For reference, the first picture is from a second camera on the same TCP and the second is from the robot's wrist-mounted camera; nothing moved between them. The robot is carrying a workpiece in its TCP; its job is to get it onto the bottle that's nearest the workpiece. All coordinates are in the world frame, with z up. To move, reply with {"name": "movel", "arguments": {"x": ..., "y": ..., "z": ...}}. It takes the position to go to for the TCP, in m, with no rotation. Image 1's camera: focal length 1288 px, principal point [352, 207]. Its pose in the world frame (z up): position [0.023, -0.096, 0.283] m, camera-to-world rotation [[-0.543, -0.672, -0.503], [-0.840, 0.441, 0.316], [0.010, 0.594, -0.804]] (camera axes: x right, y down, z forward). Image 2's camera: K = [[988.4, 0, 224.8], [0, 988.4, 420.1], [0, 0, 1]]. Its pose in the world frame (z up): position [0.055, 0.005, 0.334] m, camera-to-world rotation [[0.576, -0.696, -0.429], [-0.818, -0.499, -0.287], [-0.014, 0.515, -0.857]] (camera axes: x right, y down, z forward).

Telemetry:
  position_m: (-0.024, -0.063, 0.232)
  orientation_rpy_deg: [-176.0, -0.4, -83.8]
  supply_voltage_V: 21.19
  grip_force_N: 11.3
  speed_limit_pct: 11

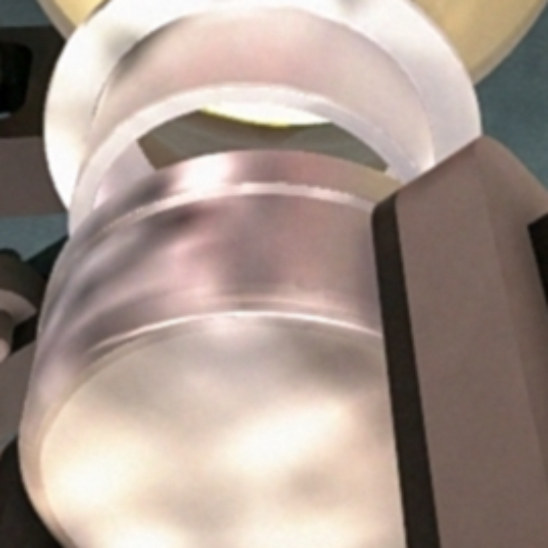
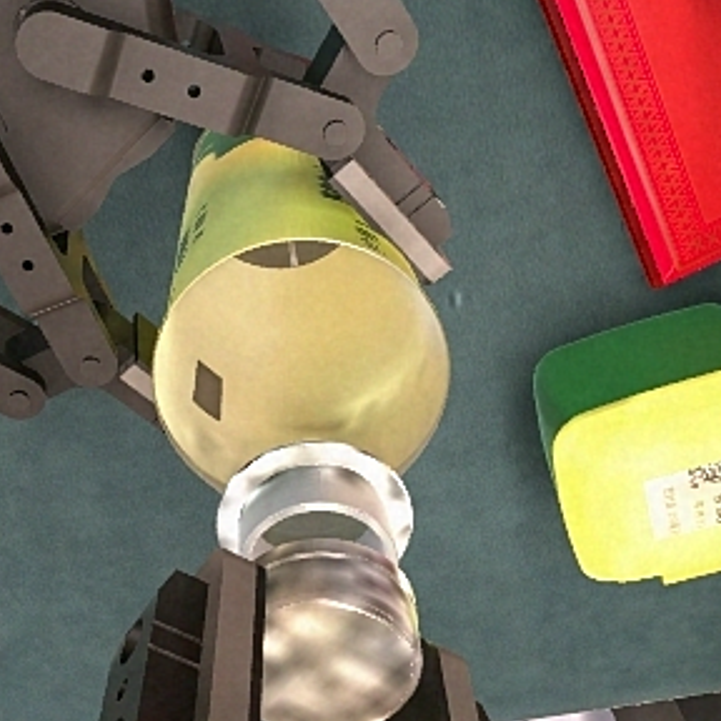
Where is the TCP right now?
(-0.024, -0.063, 0.232)
